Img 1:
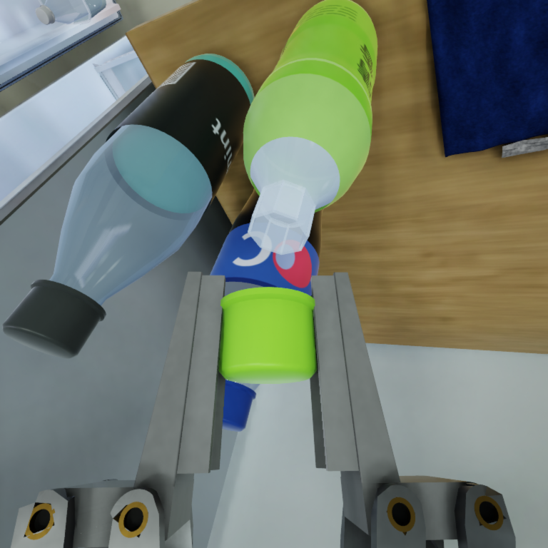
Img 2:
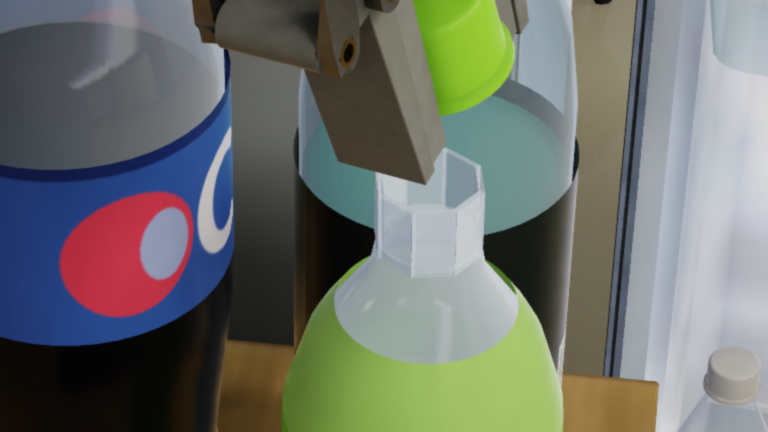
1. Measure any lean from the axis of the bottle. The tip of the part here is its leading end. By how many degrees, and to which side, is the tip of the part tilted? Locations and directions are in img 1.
15° to the left
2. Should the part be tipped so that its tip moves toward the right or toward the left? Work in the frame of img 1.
Its tip should move toward the right.
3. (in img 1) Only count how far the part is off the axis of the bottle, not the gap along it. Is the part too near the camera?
Yes
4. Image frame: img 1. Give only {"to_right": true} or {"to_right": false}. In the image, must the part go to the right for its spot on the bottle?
{"to_right": false}
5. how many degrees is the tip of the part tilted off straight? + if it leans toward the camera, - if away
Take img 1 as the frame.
+7°
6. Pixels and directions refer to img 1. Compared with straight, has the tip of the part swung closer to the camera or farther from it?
closer
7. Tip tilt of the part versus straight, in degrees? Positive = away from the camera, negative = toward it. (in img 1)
-7°
